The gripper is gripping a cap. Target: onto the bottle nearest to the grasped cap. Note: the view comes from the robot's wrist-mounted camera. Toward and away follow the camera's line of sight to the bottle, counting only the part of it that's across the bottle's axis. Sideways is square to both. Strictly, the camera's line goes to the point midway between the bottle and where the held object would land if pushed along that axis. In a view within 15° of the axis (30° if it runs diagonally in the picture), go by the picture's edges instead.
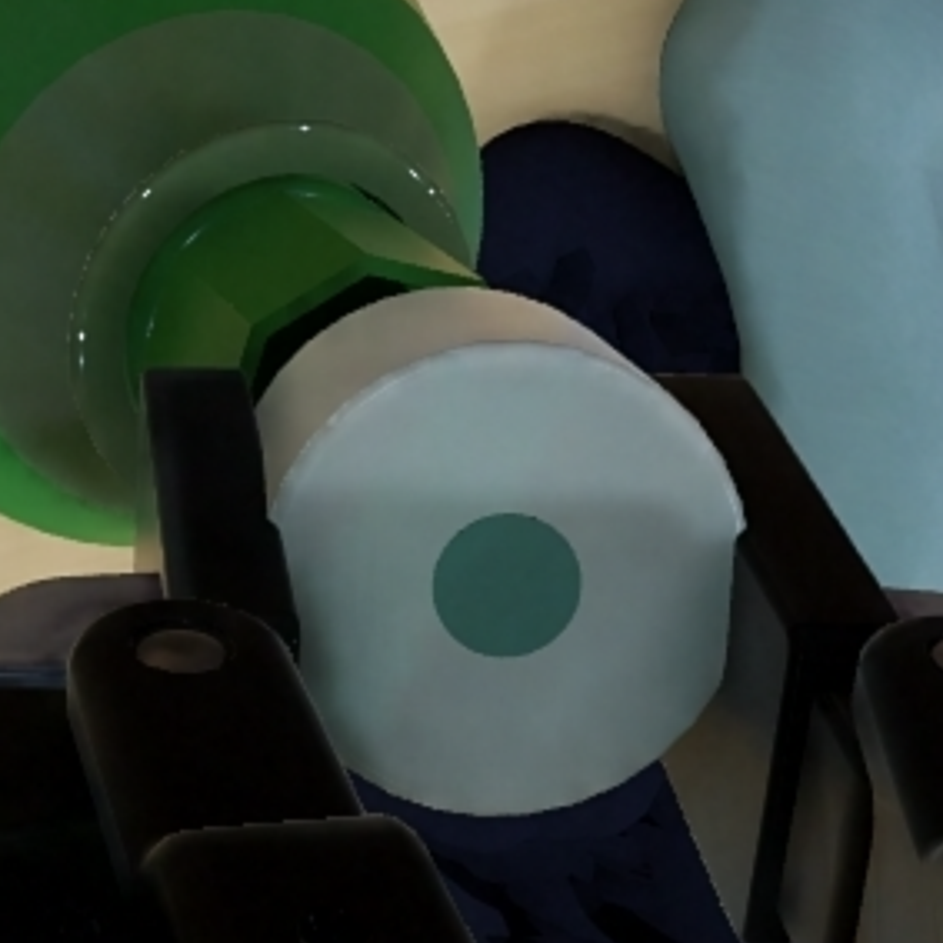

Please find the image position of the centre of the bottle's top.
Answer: (374, 417)
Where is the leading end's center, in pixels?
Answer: (448, 500)
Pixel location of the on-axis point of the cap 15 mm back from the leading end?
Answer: (489, 560)
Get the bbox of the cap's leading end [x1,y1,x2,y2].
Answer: [229, 284, 665, 709]
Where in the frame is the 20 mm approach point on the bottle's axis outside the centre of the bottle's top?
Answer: (497, 527)
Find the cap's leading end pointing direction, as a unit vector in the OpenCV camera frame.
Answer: [-0.01, -0.19, 0.98]
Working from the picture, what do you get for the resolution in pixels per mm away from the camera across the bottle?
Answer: 12.0
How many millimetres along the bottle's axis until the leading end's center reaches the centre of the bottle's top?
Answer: 9.8 mm
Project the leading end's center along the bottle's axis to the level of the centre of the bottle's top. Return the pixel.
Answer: (390, 448)
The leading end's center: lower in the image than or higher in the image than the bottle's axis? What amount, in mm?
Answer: lower, 0.9 mm
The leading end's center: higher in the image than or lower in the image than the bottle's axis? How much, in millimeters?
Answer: lower, 0.9 mm
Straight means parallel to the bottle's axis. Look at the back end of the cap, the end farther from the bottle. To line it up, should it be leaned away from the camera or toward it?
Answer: Away
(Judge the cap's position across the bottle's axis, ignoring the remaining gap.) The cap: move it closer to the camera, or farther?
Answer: Closer
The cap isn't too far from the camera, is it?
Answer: Yes, it is.
